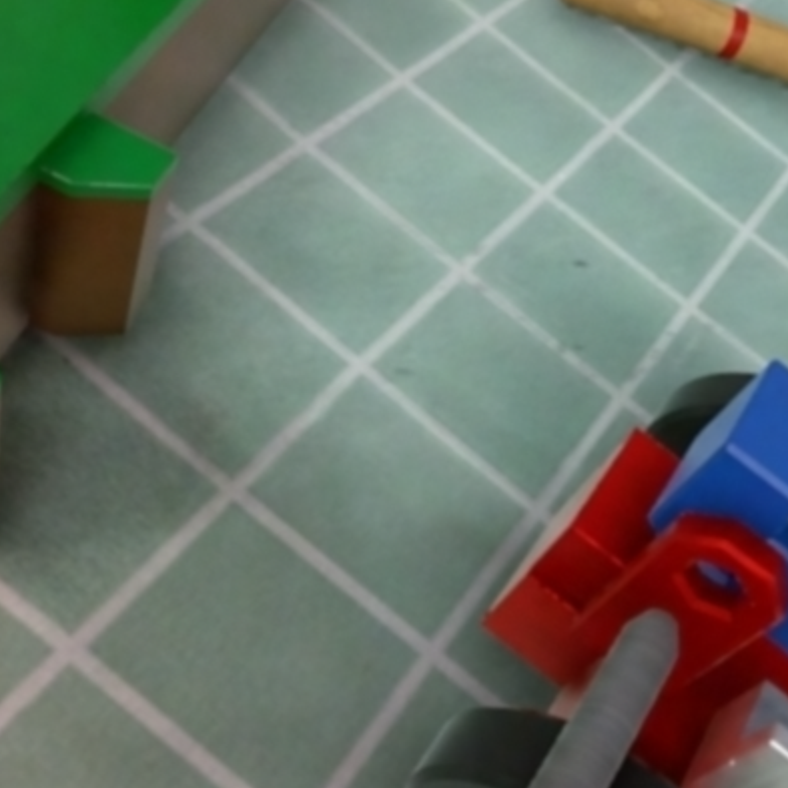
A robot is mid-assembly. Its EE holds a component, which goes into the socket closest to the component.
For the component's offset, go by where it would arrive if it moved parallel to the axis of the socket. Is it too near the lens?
No
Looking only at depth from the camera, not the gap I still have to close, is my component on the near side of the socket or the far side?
It's on the far side.
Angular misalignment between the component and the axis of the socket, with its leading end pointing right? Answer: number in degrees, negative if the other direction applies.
0
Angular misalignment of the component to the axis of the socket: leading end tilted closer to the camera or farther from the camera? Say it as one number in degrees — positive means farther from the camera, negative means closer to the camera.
1
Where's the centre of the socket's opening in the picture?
(712, 590)
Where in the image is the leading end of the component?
(662, 619)
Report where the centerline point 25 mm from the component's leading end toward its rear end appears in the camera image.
(578, 770)
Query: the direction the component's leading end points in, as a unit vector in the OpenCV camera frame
[0.47, -0.55, 0.69]
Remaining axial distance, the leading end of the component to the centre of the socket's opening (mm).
6.2 mm
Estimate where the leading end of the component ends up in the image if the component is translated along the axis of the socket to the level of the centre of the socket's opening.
(680, 587)
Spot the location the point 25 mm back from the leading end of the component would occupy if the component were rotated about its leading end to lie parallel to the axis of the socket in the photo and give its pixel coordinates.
(579, 772)
